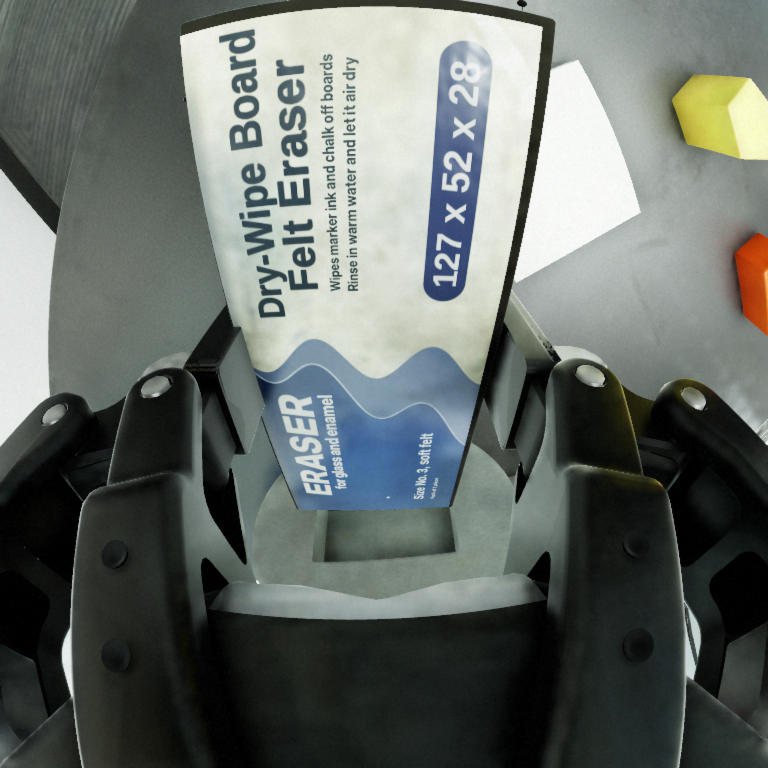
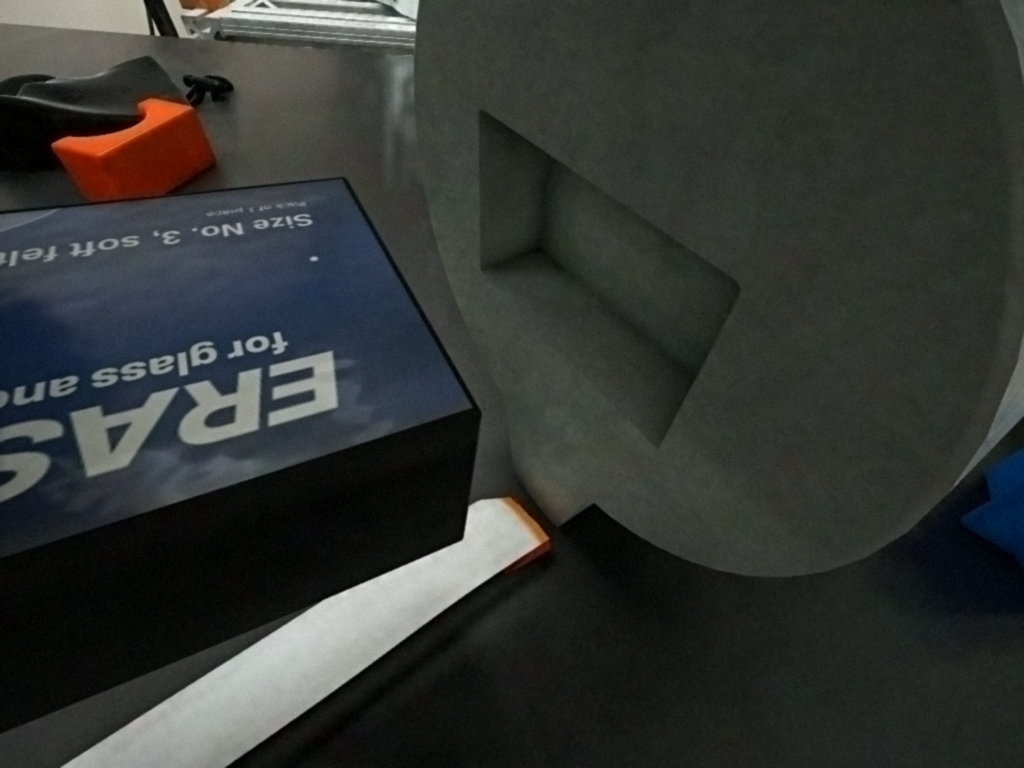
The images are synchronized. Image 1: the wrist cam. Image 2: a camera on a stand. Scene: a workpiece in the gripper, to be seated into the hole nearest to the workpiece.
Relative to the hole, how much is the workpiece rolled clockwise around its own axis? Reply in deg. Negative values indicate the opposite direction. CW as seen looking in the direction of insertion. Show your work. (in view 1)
Across its leading end, its midline runs from (300, 473) to (448, 470)
Matched to the hole, that would run from (300, 473) to (448, 470)
So it's rolled about 0°
=> 0
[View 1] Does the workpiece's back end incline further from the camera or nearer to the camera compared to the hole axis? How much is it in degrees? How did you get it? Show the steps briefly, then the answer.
If it were straight, the workpiece would be seen about 39° from end-on
It's seen about 32° from end-on
Its back end leans 39 - 32 = 7° nearer to the camera, so its leading end points further from the camera
=> 7° nearer
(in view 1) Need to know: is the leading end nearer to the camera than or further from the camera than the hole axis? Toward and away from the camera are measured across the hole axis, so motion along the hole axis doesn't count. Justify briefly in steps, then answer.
View 1: leading end at (374, 473), hole at (384, 520)
View 2: leading end at (403, 348), hole at (567, 275)
Let g be the gap along the axis, d the offset away from view 1's camera, and s the offset to the right in view 1
s ≈ 0.5 mm
In view 1 it looks 17.0 mm out along the axis: 0.52 g + 0.86 d = 17.0
In view 2 it looks 26.5 mm out along the axis: 0.84 g + 0.33 d + 0.44 s = 26.5
Solving: g = 30.8 mm, d = 1.1 mm
=> Further
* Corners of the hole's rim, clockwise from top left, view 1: (318, 490), (448, 478), (461, 551), (311, 562)
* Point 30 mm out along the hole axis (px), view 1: (374, 477)
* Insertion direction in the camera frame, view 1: [0.12, 0.78, 0.62]
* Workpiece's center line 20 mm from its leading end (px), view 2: (259, 382)
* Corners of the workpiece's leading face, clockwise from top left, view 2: (346, 171), (486, 411), (466, 542), (363, 317)
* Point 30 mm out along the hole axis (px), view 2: (409, 341)
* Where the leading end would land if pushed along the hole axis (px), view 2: (565, 279)
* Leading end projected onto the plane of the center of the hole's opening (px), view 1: (384, 518)
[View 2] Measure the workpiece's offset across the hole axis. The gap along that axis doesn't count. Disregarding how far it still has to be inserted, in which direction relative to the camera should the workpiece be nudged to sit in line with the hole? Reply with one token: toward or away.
toward
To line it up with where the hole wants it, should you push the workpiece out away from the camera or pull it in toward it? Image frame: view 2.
Pull in
